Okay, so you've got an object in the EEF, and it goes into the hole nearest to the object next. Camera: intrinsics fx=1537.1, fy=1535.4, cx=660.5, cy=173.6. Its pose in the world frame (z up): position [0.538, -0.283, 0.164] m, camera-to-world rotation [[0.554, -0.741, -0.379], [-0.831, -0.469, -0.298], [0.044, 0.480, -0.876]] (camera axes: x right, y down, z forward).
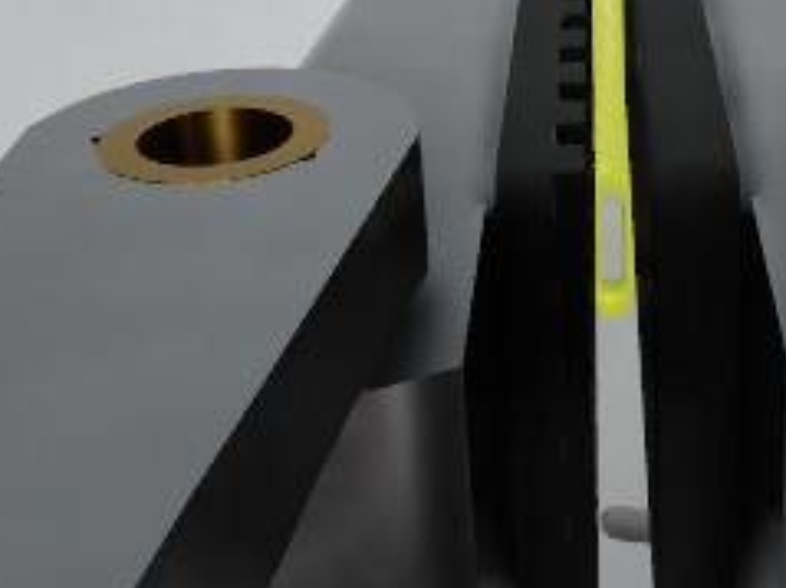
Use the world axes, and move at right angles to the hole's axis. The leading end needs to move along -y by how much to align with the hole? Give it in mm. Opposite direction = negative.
4.9
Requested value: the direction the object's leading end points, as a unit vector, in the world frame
[-0.83, -0.55, 0.01]
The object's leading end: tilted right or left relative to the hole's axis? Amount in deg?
Right, 11°
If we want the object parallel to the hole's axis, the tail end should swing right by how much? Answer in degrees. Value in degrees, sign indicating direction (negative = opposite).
11
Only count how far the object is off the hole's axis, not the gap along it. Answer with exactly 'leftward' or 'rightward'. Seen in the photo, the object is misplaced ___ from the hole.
leftward
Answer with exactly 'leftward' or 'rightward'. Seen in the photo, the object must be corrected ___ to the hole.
rightward
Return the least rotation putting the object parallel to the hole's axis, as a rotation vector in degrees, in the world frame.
[0, 0, -11]
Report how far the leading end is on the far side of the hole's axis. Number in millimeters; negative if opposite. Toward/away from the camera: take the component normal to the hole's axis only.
2.1
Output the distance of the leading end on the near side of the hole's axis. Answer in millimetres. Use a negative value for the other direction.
-2.1
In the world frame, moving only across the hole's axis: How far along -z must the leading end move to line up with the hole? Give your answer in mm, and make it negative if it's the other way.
-3.0
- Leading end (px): (612, 316)
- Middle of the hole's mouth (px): (634, 524)
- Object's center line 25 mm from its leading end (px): (608, 35)
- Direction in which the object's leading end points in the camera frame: [0.00, 0.88, 0.47]
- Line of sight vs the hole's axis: 50°
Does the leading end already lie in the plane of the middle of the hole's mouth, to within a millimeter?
No
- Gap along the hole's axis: 19.0 mm
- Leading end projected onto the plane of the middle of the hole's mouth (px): (574, 494)
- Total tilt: 11°
